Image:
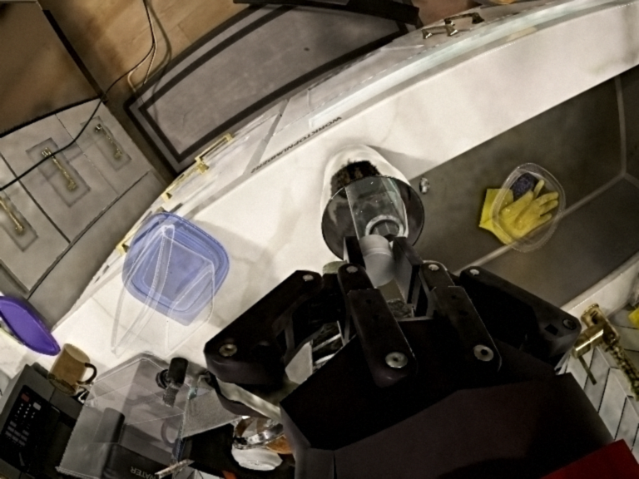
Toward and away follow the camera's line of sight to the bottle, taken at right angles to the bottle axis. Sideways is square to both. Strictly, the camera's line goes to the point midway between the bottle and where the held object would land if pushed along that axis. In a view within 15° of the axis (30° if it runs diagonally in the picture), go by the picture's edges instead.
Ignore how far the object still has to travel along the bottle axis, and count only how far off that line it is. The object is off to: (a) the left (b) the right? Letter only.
a
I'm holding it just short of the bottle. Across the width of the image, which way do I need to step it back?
To the right.
